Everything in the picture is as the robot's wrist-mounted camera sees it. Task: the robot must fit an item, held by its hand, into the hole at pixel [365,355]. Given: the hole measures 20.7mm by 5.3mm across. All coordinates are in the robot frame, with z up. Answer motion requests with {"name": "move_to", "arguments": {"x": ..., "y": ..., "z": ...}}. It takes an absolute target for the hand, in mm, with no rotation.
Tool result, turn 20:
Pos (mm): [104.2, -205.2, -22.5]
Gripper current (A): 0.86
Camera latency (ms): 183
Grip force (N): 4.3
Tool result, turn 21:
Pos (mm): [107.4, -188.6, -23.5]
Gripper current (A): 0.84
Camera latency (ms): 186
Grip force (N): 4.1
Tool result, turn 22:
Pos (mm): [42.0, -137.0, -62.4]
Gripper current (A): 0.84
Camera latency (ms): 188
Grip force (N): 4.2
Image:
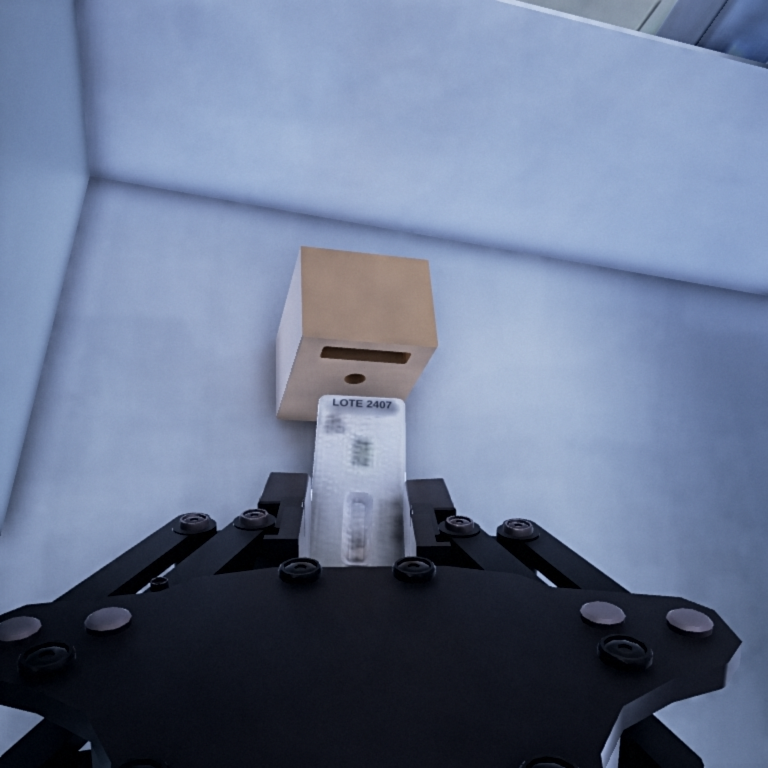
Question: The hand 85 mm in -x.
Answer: {"name": "move_to", "arguments": {"x": -43.0, "y": -137.0, "z": -62.4}}
